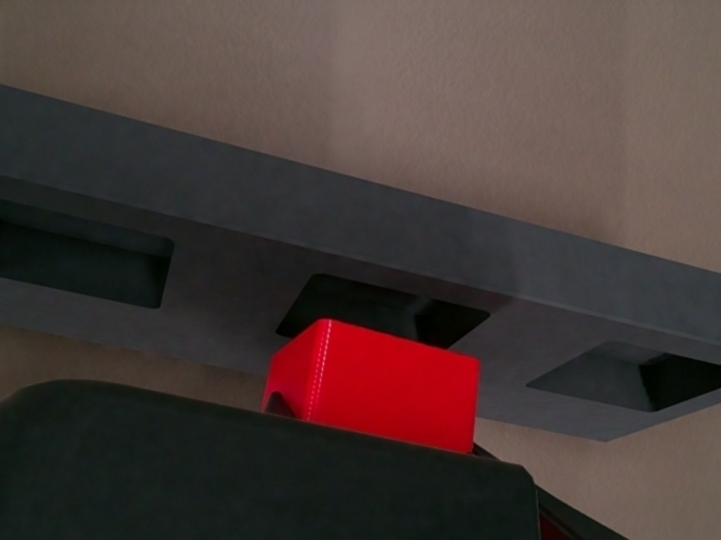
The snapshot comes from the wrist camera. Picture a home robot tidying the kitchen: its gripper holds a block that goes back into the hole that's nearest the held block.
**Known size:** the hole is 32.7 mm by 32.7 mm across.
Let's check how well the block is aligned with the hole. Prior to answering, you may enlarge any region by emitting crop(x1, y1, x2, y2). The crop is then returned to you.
crop(170, 100, 610, 540)
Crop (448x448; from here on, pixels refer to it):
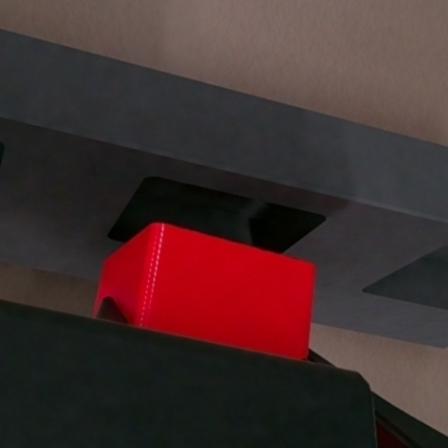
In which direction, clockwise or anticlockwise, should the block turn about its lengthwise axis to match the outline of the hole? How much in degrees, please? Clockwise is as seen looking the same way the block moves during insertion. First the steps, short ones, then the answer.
Across its leading end, its midline runs from (125, 242) to (278, 281)
Matched to the hole, that would run from (123, 244) to (281, 280)
So it's rolled about 5° clockwise
Answer: anticlockwise, 5°
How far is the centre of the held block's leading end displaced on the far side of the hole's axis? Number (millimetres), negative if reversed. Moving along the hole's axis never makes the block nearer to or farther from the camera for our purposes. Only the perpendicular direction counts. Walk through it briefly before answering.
Leading end at (204, 262), hole at (209, 228)
Gap along the axis ≈ 6.8 mm
Pushed straight in, it lands at (207, 228)
Its miss has a component of 0.0 px nearer to the camera
Scale that way ≈ 2.04 px/mm
Offset = 0.0 / 2.04 = 0.0 mm
Answer: 0.0
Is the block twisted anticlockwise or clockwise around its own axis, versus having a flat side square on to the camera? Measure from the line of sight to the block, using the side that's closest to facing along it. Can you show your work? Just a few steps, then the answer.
Across its leading end, its midline runs from (125, 242) to (278, 281)
Square to the camera, that would run from (121, 250) to (287, 274)
So it's rolled about 21° clockwise
Answer: clockwise
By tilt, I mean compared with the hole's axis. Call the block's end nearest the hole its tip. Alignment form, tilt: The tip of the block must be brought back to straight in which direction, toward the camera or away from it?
The tip must be brought back 3° away from the camera.
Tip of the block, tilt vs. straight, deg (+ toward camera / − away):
3°
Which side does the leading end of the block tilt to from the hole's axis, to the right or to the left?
right
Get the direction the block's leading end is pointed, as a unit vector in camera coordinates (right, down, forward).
[0.14, -0.91, 0.39]
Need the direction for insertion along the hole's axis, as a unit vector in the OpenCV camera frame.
[0.10, -0.89, 0.44]
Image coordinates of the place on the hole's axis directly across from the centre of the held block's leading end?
(206, 263)
